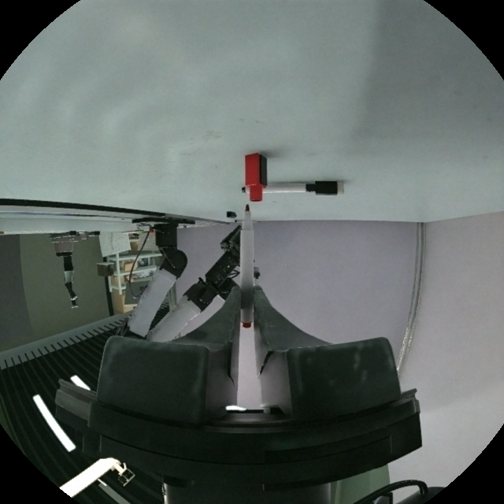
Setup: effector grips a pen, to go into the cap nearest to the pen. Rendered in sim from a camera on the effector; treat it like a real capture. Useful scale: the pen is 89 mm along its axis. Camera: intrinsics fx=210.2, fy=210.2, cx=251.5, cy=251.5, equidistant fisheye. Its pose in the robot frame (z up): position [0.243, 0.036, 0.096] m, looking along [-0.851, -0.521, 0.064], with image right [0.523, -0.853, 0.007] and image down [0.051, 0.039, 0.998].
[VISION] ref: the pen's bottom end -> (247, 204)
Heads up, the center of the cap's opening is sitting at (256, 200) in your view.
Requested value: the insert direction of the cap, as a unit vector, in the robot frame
[0.00, 0.00, -1.00]
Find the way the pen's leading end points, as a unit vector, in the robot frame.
[0.01, -0.01, -1.00]
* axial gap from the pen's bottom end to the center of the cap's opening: 2.5 mm
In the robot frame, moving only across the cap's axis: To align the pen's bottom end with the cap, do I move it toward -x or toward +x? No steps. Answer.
+x
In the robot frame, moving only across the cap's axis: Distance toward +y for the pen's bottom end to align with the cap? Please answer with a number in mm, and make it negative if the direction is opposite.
-5.1
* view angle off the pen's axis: 81°
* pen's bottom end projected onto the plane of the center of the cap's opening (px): (247, 200)
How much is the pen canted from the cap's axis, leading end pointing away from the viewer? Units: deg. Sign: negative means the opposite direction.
0
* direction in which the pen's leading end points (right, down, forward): [0.01, -1.00, -0.07]
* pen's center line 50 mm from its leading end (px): (247, 275)
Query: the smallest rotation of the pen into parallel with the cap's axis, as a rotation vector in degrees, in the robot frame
[1, 1, 0]
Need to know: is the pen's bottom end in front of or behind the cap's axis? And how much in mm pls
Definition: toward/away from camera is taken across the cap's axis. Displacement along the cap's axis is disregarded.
Can't tell exactly from this view: probably between 10.0 mm in front and 6.0 mm behind. I'd look again from closer, or from another side.
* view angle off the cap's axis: 80°
